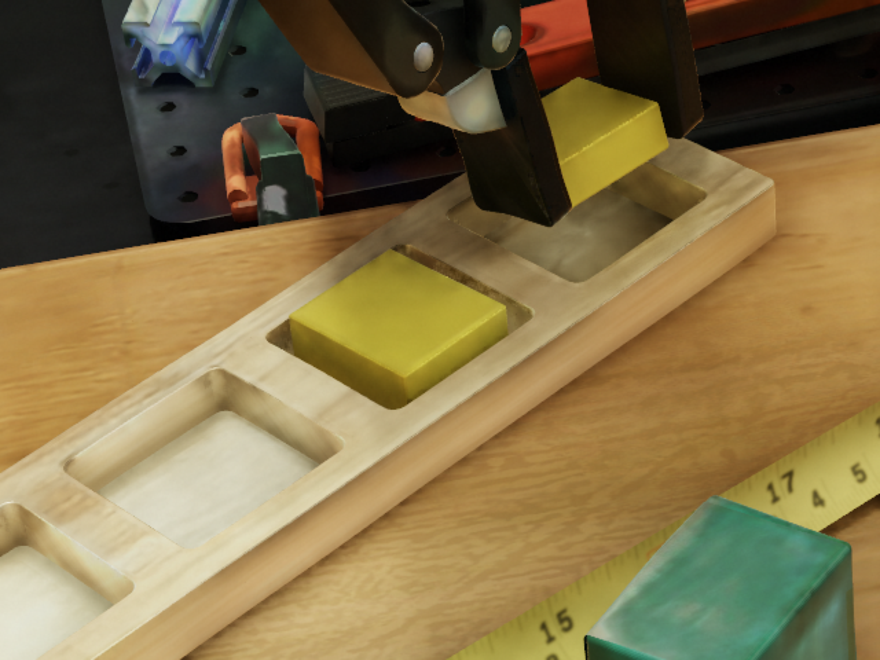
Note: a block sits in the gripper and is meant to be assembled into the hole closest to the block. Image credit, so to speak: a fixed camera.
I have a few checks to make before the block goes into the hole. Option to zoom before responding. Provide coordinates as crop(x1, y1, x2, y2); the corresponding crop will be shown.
crop(280, 0, 780, 500)
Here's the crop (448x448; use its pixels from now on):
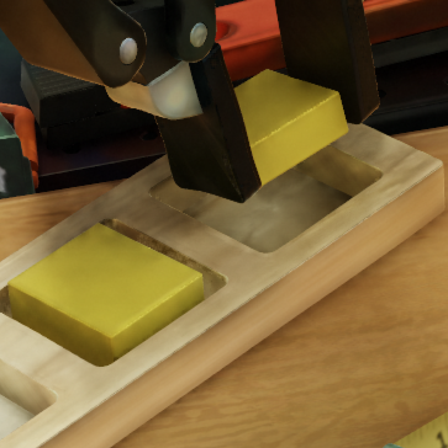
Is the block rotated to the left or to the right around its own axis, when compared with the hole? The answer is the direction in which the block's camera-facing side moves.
Left
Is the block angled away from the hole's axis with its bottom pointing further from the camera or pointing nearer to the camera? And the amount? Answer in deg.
7° nearer
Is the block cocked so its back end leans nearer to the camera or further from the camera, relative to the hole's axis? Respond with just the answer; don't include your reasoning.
Further
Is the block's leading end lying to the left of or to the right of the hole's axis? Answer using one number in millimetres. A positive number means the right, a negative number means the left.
-0.4
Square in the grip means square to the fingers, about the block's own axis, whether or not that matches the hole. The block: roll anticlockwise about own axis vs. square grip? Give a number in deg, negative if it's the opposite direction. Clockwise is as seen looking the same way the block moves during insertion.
-4
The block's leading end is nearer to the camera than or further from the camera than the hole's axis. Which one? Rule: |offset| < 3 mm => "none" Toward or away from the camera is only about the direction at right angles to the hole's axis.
none
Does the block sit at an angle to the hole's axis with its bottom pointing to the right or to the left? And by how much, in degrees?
9° right
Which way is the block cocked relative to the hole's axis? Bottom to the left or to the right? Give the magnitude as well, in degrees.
9° right
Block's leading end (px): (261, 151)
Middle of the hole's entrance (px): (266, 183)
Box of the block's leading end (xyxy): [171, 108, 352, 198]
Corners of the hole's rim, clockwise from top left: (144, 193), (264, 116), (388, 173), (267, 255)
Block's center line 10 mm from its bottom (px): (251, 112)
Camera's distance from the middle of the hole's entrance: 61.9 cm
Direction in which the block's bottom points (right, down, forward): [0.25, 0.84, 0.48]
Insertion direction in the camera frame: [0.10, 0.80, 0.60]
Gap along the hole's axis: 8.8 mm
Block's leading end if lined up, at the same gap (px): (263, 151)
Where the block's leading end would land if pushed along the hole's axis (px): (264, 184)
